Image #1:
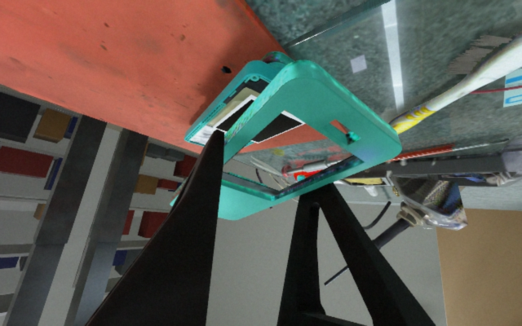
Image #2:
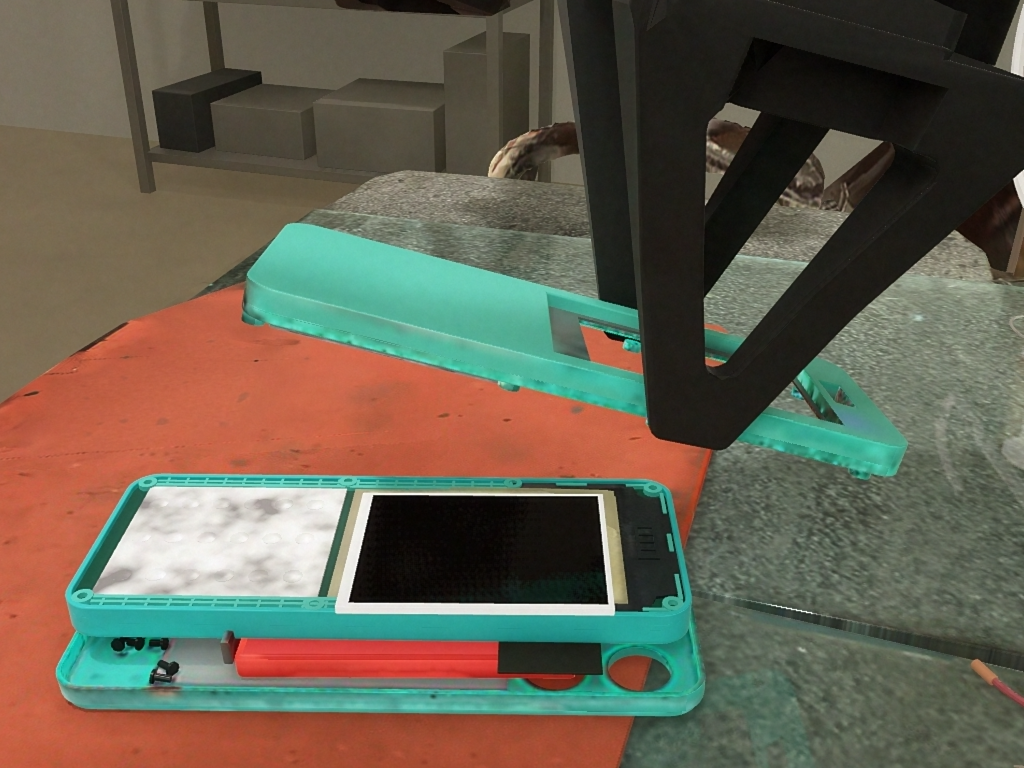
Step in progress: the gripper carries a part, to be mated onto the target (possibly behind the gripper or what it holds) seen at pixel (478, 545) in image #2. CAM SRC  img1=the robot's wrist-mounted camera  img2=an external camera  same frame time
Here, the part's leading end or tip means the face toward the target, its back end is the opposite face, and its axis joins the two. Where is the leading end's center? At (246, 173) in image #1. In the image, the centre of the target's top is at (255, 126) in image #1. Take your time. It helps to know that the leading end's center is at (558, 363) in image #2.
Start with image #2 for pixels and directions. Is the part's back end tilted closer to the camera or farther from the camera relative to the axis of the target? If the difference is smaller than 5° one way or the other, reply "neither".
Farther
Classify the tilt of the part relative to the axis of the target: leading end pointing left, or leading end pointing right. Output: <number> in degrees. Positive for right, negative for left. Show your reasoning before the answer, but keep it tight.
Leading end at (558, 363)
10 mm back along its center line: (573, 317)
If it were straight, that would be at (560, 318)
The difference has a component of 13.2 px right
At about 5.07 px/mm, that's 13.2 / 5.07 = 2.6 mm
Its back end leans asin(2.6 / 10) = 15° that way, so its leading end points left
Final answer: -15
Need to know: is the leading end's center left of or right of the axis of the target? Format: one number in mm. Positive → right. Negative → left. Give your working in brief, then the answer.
Leading end at (558, 363), target at (478, 545)
Gap along the axis ≈ 36.9 mm
Pushed straight on, it lands at (555, 516)
Its miss has a component of 76.1 px right
Scale that way ≈ 4.72 px/mm
Offset = 76.1 / 4.72 = 16.1 mm
Final answer: 16.1
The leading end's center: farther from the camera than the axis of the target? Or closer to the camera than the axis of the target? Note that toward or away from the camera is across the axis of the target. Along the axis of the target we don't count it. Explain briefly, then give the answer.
Image #2: leading end at (558, 363), target at (478, 545)
Image #1: leading end at (246, 173), target at (255, 126)
Let g be the gap along the axis, d the offset away from image #2's camera, and s the offset to the right in image #2
s ≈ 16.1 mm
In image #2 it looks 35.7 mm out along the axis: 0.81 g + 0.58 d - 0.03 s = 35.7
In image #1 it looks -1.4 mm across the axis (right is positive): -0.87 d + 0.49 s = -1.4
Solving: g = 37.0 mm, d = 10.7 mm
Final answer: Farther
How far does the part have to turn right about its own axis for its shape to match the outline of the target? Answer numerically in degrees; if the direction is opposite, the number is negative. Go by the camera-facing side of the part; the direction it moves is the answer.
-1
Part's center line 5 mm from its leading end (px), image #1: (245, 182)
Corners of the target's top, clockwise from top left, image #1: (212, 128), (250, 96), (306, 123), (258, 143)
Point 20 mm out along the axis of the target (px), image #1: (251, 154)
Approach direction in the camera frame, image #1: [0.11, -0.96, 0.25]
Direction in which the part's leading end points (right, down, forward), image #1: [0.06, -0.85, 0.52]
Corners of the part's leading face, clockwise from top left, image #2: (286, 258), (801, 390), (874, 486), (237, 328)
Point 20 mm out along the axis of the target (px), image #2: (477, 462)
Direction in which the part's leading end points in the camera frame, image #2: [-0.26, 0.91, 0.33]
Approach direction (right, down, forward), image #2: [0.00, 0.89, 0.46]
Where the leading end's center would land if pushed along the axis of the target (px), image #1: (254, 111)
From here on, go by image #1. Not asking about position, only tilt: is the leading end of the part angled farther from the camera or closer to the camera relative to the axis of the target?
Farther
